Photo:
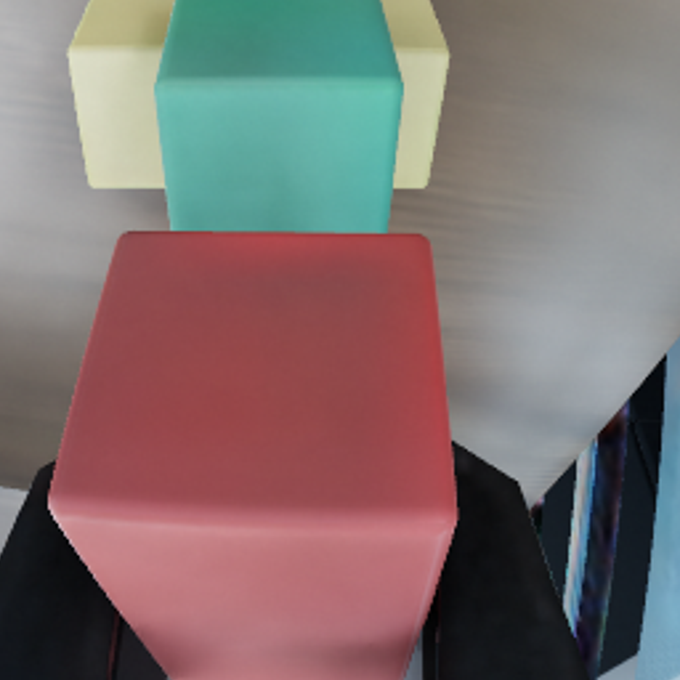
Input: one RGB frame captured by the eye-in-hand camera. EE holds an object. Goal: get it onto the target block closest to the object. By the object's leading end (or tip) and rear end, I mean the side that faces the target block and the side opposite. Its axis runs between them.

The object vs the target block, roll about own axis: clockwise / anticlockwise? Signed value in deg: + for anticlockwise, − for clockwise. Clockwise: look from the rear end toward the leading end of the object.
3
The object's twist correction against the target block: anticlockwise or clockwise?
The twist correction is clockwise.
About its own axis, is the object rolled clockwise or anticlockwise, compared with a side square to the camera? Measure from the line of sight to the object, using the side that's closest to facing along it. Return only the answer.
anticlockwise
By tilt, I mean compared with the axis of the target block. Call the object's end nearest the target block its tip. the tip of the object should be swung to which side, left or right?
left
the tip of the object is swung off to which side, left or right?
right
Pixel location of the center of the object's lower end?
(286, 411)
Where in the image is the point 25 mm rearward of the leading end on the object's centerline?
(276, 608)
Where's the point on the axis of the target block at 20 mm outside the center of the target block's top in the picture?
(283, 383)
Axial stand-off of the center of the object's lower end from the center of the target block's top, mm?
24 mm
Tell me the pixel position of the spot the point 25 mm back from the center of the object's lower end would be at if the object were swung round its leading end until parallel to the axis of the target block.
(295, 607)
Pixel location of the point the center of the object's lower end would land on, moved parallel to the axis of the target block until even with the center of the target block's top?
(282, 268)
